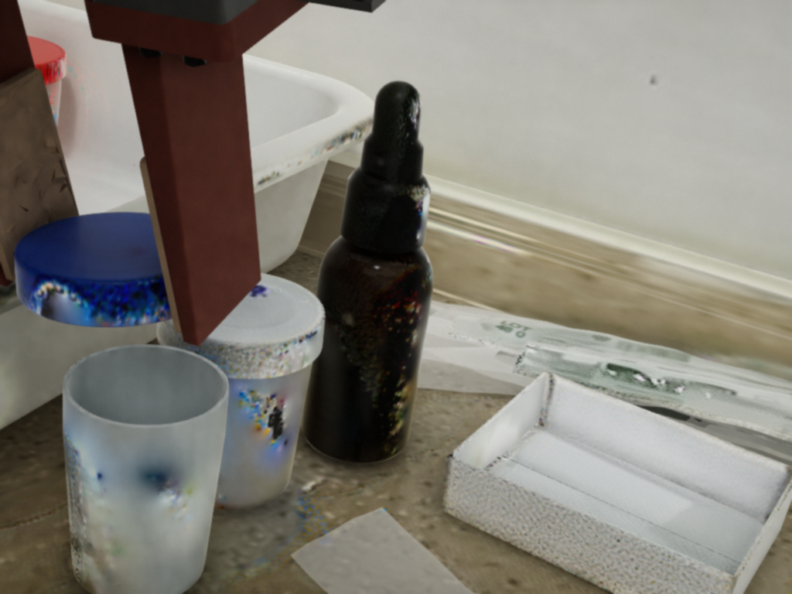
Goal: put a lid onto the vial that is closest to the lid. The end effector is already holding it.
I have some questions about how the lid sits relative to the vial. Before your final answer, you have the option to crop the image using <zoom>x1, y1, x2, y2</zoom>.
<zoom>0, 170, 360, 530</zoom>
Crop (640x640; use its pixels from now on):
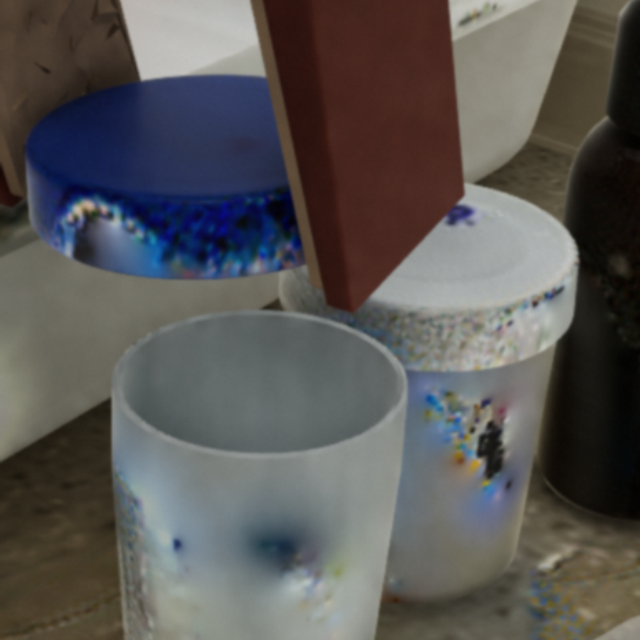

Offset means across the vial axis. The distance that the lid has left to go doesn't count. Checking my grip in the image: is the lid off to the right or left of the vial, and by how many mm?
Left, 6.7 mm

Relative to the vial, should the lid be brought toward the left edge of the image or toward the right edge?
It should be brought toward the right edge.

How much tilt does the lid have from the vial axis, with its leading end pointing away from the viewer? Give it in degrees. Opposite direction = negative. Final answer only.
-2

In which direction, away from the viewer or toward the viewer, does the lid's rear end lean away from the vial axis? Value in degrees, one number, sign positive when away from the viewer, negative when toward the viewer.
2

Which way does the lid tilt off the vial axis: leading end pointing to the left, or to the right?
right

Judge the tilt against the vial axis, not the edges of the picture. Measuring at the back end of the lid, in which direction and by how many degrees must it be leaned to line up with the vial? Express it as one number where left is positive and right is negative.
-4°

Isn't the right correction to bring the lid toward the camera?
No

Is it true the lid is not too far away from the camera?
Yes

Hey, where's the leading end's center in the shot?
(211, 206)

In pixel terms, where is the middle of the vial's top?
(262, 377)

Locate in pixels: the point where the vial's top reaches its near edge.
(261, 457)

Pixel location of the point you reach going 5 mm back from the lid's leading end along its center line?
(210, 166)

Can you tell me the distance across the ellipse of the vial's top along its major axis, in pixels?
298 px

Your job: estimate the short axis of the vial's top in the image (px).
148 px

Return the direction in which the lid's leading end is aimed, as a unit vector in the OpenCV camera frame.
[-0.06, 0.91, 0.40]

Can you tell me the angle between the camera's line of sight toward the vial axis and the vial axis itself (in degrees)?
59 degrees

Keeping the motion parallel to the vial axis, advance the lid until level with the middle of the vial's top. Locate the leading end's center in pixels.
(205, 406)

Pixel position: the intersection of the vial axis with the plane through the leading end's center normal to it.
(271, 182)
